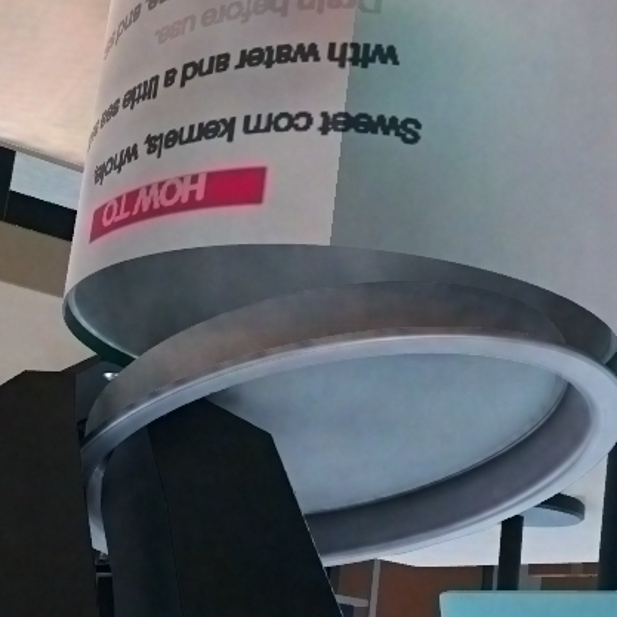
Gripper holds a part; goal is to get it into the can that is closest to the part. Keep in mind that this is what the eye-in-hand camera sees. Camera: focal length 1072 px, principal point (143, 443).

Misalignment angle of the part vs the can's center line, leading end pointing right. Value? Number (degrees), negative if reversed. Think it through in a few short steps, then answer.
Leading end at (318, 414)
10 mm back along its center line: (332, 491)
If it were straight, that would be at (309, 496)
The difference has a component of 21.9 px right
At about 8.66 px/mm, that's 21.9 / 8.66 = 2.5 mm
Its back end leans asin(2.5 / 10) = 14° that way, so its leading end points left
Final answer: -14
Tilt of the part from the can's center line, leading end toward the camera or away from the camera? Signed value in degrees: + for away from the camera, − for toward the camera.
12
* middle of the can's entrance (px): (330, 335)
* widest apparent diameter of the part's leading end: 490 px
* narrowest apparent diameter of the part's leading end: 210 px
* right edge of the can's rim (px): (602, 360)
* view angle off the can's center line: 72°
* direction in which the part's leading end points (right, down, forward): [-0.09, -0.90, 0.42]
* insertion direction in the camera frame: [0.14, -0.97, 0.19]
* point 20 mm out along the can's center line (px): (312, 497)
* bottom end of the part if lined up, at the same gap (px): (321, 414)
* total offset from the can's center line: 0.4 mm
